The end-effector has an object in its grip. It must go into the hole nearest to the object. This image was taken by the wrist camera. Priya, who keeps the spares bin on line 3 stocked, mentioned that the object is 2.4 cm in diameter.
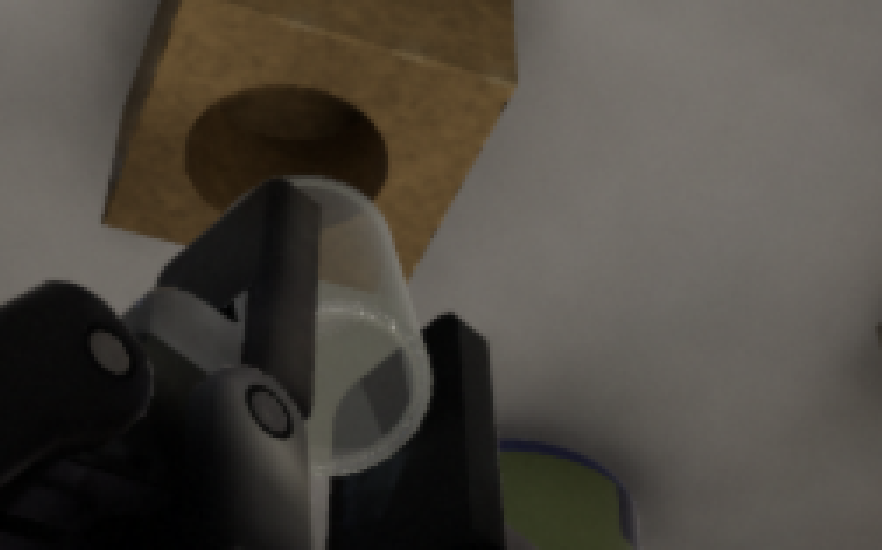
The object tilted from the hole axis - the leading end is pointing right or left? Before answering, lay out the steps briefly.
Leading end at [300, 261]
30 mm back along its center line: [329, 384]
If it were straight, that would be at [286, 454]
The difference has a component of 36.9 px right
At about 8.86 px/mm, that's 36.9 / 8.86 = 4.2 mm
Its tail end leans asin(4.2 / 30) = 8° that way, so its leading end points left
=> left
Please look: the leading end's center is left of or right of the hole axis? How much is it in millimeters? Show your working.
Leading end at [300, 261], hole at [286, 161]
Gap along the axis ≈ 20.0 mm
Pushed straight in, it lands at [308, 152]
Its miss has a component of 21.2 px right
Scale that way ≈ 7.36 px/mm
Offset = 21.2 / 7.36 = 2.9 mm
=> right, 2.9 mm
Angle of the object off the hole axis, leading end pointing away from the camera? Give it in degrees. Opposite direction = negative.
+21
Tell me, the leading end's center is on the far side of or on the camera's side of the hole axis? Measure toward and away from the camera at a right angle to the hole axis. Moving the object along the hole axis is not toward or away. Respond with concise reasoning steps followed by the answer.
Leading end at [300, 261], hole at [286, 161]
Gap along the axis ≈ 20.0 mm
Pushed straight in, it lands at [308, 152]
Its miss has a component of 11.3 px towards the camera
Scale that way ≈ 5.3 px/mm
Offset = 11.3 / 5.3 = 2.1 mm
=> camera's side
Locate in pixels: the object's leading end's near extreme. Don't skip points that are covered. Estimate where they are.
[302, 174]
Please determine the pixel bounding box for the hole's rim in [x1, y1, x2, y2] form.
[183, 84, 388, 232]
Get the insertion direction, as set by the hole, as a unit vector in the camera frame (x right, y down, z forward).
[0.05, -0.70, 0.72]
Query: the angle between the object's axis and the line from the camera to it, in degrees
28°
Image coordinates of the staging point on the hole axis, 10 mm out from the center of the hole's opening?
[281, 214]
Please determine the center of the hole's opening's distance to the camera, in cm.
23.3 cm
